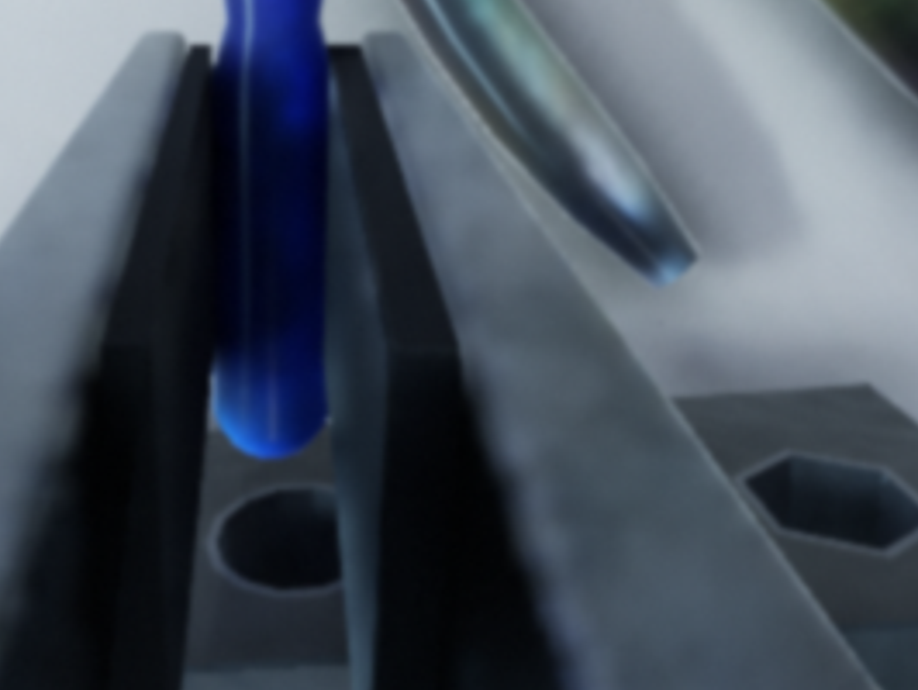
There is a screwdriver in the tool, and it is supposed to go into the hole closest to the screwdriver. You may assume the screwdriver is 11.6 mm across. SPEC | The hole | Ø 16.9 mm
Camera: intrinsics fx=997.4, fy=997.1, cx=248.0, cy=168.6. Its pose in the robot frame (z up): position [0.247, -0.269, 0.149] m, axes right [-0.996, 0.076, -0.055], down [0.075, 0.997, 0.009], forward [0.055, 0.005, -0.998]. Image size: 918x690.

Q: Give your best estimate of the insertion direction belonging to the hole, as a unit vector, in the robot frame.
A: [0.00, 0.97, -0.25]

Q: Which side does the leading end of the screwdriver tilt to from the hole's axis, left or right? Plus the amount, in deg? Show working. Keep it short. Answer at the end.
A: Leading end at (271,433)
30 mm back along its center line: (273,143)
If it were straight, that would be at (244,137)
The difference has a component of 28.0 px right
At about 11.19 px/mm, that's 28.0 / 11.19 = 2.5 mm
Its tail end leans asin(2.5 / 30) = 5° that way, so its leading end points left
Answer: Left, 5°

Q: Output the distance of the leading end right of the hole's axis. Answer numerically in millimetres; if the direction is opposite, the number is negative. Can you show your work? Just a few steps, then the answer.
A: Leading end at (271,433), hole at (298,535)
Gap along the axis ≈ 11.9 mm
Pushed straight in, it lands at (281,539)
Its miss has a component of 17.7 px left
Scale that way ≈ 9.85 px/mm
Offset = 17.7 / 9.85 = 1.8 mm
Answer: -1.8

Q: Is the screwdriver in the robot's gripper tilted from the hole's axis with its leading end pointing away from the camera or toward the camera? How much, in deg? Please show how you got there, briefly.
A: If it were straight, the screwdriver would be seen about 60° from end-on
It's seen about 56° from end-on
Its tail end leans 60 - 56 = 4° toward the camera, so its leading end points away from the camera
Answer: Away, 4°

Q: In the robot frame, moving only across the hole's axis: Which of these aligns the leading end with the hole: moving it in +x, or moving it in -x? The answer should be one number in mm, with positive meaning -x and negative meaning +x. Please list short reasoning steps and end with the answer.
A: Move right ≈ 1.8 mm, along [-1.00, -0.01, -0.05]
Move away from the camera ≈ 0.5 mm, along [0.05, -0.25, -0.97]
x: 1.8 × -1.0 + 0.5 × 0.05 = -1.8 mm
Answer: 1.8

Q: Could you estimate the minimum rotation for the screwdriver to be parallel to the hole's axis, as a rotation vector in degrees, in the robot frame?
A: [4, 1, 5]

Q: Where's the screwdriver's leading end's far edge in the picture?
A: (269,406)

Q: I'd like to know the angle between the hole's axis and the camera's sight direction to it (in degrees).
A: 55°
